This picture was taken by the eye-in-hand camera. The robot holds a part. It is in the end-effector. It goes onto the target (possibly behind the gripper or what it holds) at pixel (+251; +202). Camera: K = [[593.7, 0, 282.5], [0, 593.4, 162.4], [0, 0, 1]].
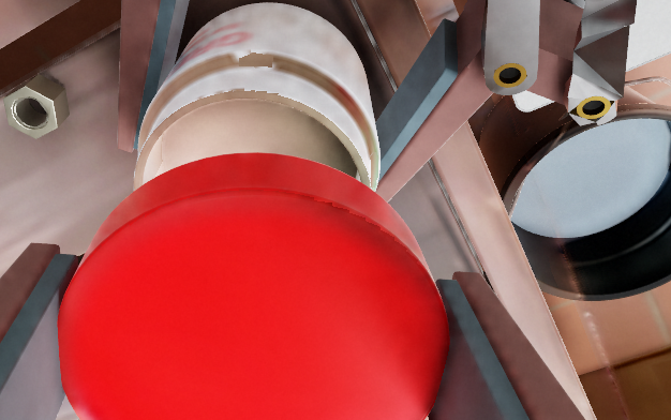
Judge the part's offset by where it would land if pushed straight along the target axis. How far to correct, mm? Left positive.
3.9 mm
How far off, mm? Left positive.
-3.9 mm
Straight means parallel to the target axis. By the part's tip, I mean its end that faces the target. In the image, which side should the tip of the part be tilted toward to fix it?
Right
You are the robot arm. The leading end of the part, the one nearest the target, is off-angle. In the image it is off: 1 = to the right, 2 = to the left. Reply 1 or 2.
2
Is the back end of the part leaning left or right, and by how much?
Right, 3°
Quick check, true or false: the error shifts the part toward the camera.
True
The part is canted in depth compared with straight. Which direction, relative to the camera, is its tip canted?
Away from the camera
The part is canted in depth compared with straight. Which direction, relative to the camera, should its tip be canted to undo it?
Toward the camera
